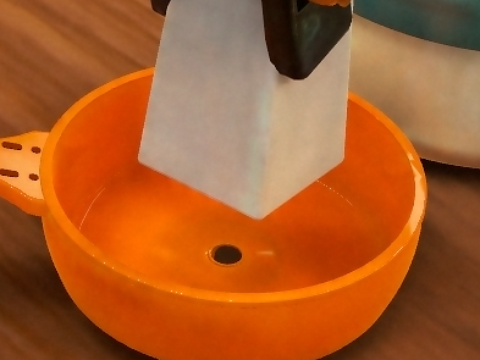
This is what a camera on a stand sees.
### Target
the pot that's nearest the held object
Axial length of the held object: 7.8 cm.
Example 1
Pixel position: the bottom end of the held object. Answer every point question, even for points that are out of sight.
(241, 163)
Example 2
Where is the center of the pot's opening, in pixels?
(233, 174)
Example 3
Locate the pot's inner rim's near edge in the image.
(223, 292)
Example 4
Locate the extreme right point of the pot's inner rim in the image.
(415, 189)
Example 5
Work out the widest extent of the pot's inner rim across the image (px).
363 px
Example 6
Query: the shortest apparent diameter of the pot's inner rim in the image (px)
222 px
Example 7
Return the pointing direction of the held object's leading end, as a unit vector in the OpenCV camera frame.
[-0.10, 0.85, 0.52]
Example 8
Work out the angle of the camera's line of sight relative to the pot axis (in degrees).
52 deg
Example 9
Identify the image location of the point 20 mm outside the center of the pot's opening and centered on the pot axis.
(239, 105)
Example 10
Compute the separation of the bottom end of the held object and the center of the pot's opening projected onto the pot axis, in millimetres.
5 mm
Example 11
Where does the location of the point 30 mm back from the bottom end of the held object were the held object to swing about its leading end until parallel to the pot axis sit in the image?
(249, 56)
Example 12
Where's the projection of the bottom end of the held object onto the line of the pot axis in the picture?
(234, 158)
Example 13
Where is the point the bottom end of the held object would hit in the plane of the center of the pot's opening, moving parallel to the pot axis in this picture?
(239, 179)
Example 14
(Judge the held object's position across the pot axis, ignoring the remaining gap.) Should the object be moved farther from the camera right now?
Yes
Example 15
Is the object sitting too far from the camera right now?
No
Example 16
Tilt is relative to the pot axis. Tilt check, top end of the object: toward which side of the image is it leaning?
Right
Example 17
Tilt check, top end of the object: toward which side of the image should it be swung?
Left
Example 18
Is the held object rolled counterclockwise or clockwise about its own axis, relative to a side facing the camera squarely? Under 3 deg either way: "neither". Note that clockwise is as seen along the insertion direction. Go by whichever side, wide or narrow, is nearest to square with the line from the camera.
clockwise
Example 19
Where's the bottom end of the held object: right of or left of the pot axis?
right
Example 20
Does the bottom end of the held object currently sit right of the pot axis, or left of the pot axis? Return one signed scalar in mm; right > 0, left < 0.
+2
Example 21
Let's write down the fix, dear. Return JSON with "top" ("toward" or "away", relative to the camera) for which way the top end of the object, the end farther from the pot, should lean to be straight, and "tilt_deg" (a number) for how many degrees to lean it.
{"top": "toward", "tilt_deg": 5}
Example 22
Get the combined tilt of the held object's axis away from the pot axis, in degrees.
6 deg
